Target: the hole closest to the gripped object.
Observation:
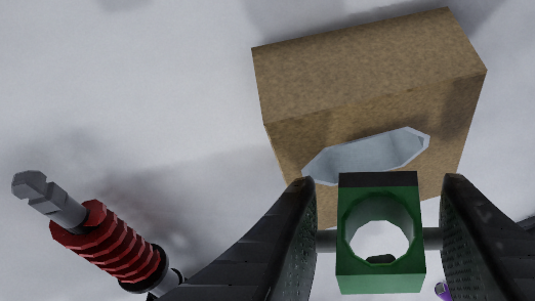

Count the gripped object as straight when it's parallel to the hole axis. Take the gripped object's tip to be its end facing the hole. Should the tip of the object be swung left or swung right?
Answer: It should be swung left.
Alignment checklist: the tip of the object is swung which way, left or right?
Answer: right
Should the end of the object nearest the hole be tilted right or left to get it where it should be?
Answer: left
